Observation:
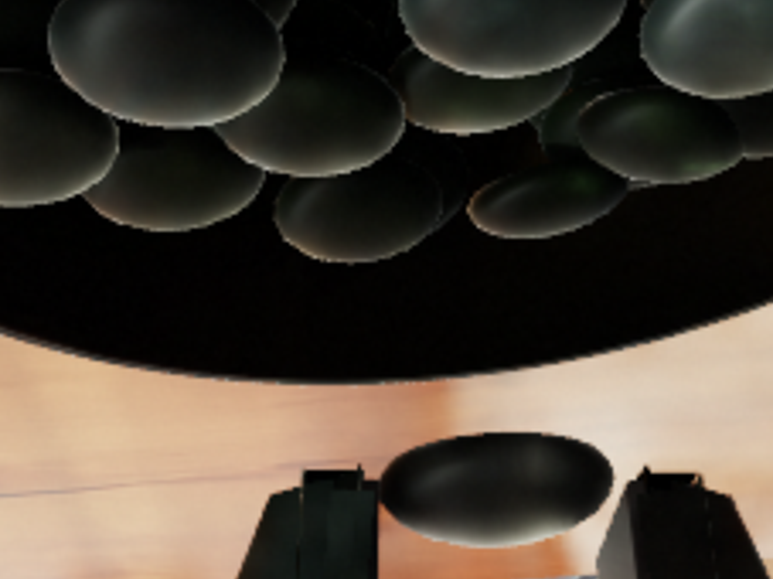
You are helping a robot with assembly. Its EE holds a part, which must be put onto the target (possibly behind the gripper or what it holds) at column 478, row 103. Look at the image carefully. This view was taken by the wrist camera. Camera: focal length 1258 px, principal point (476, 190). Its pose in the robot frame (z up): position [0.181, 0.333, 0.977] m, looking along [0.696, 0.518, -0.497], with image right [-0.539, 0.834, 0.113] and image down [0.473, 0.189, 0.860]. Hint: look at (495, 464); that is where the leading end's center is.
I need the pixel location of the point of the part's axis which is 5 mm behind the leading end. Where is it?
(498, 520)
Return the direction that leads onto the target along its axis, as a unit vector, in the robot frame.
[0.00, 0.00, -1.00]
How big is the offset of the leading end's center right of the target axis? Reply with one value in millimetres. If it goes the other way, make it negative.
-3.0
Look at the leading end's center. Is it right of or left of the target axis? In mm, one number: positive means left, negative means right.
3.0
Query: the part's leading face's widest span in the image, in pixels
233 px
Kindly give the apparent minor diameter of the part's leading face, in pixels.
71 px
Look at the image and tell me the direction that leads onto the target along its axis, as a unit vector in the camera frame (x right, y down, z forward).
[-0.11, -0.86, 0.50]
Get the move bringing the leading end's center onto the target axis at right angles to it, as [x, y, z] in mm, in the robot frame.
[0.0, 3.8, 0.0]
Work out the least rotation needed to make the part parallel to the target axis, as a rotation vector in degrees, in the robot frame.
[-3, -2, 0]
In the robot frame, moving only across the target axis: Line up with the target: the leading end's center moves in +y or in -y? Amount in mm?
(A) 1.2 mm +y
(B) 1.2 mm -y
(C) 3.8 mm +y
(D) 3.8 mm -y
C
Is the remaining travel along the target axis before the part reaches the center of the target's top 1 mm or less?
no
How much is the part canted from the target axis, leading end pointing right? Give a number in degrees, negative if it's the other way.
4
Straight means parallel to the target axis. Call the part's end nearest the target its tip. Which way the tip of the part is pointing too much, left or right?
It points too much to the right.
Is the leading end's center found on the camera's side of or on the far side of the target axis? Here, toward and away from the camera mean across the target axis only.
camera's side
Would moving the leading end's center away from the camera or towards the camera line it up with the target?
away
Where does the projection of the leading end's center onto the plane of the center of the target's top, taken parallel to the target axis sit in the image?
(449, 95)
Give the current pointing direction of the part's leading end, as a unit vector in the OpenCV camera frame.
[-0.05, -0.87, 0.50]
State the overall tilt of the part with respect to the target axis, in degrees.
4°
